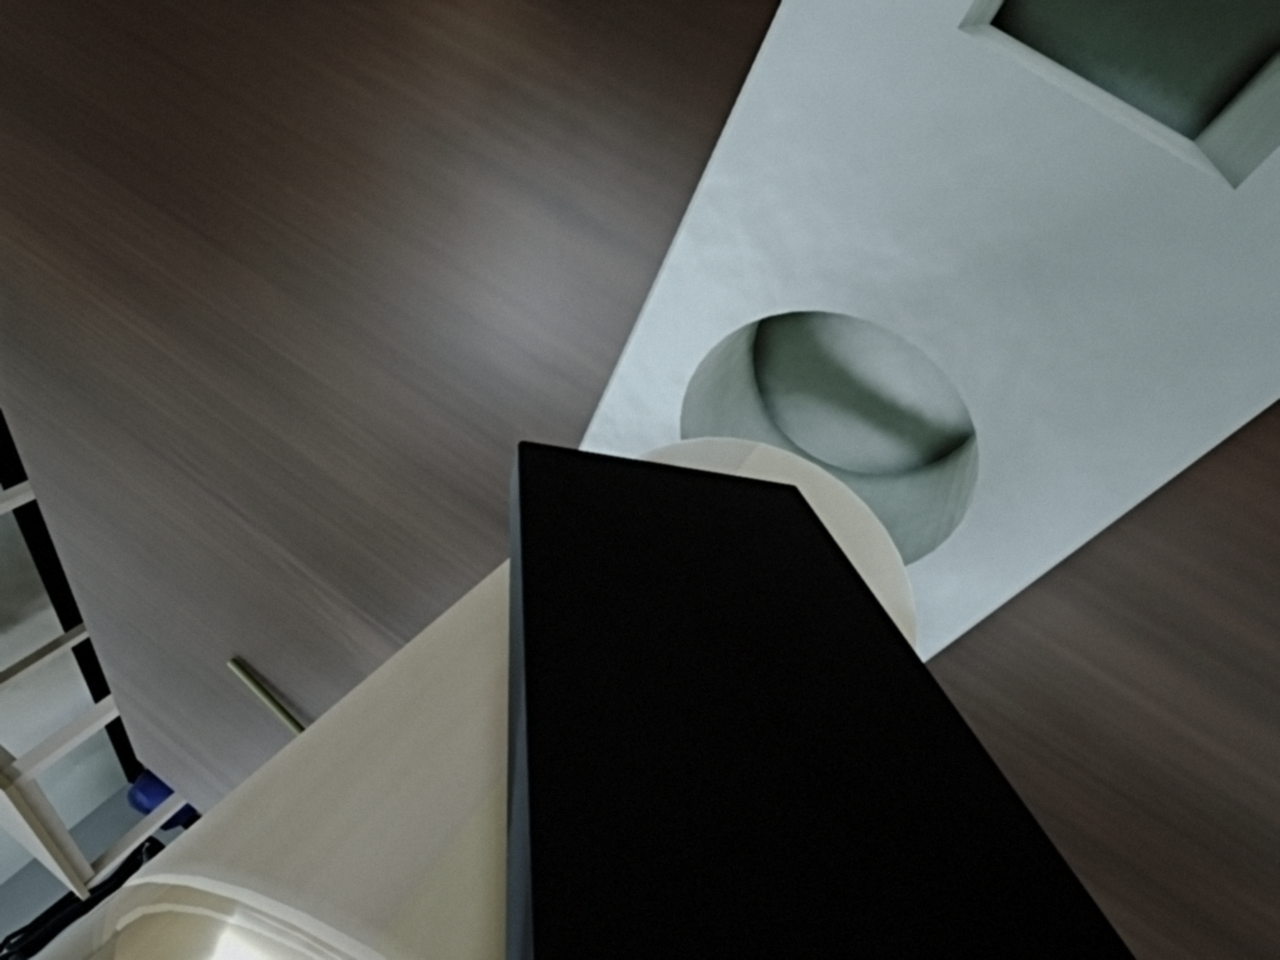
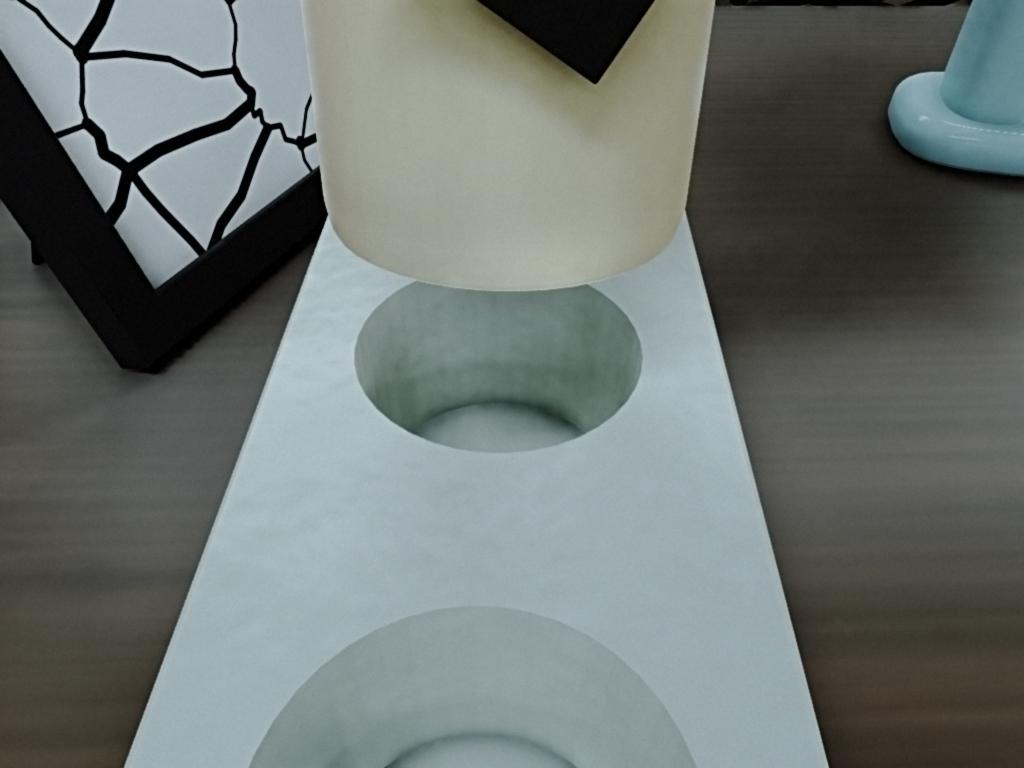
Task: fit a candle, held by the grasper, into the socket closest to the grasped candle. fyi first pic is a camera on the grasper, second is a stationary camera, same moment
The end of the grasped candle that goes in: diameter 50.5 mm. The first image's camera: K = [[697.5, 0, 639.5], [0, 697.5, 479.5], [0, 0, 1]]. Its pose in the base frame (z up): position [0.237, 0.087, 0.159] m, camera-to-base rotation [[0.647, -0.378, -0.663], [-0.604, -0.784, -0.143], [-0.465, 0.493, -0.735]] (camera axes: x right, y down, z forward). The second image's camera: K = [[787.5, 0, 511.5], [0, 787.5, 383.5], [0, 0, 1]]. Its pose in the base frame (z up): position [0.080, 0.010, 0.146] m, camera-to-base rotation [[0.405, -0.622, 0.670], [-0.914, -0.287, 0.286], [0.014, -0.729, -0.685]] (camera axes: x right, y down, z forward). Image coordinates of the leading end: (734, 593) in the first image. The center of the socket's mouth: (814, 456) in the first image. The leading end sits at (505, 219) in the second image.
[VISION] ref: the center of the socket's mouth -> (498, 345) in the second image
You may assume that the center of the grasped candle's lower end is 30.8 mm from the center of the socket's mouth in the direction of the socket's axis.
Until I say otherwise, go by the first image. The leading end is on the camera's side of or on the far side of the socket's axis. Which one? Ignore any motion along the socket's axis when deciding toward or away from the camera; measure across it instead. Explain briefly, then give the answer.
The first image: leading end at (734, 593), socket at (814, 456)
The second image: leading end at (505, 219), socket at (498, 345)
Let g be the gap along the axis, d the offset away from the first image's camera, and s the offset to the right in the first image
s ≈ 0.2 mm
In the first image it looks 23.1 mm out along the axis: 0.54 g + 0.84 d = 23.1
In the second image it looks 18.5 mm out along the axis: 0.76 g - 0.65 d + 0.05 s = 18.5
Solving: g = 30.9 mm, d = 7.7 mm
Answer: far side
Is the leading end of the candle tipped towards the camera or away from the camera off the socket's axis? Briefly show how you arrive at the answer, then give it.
If it were straight, the candle would be seen about 45° from end-on
It's seen about 35° from end-on
Its rear end leans 45 - 35 = 10° towards the camera, so its leading end points away from the camera
Answer: away
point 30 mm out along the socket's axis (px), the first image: (755, 555)
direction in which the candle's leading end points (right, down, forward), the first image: [0.40, -0.37, 0.84]
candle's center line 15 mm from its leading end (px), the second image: (506, 113)
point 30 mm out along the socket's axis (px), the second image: (499, 197)
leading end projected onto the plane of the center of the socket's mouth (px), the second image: (503, 374)
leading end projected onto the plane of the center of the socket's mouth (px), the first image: (797, 488)
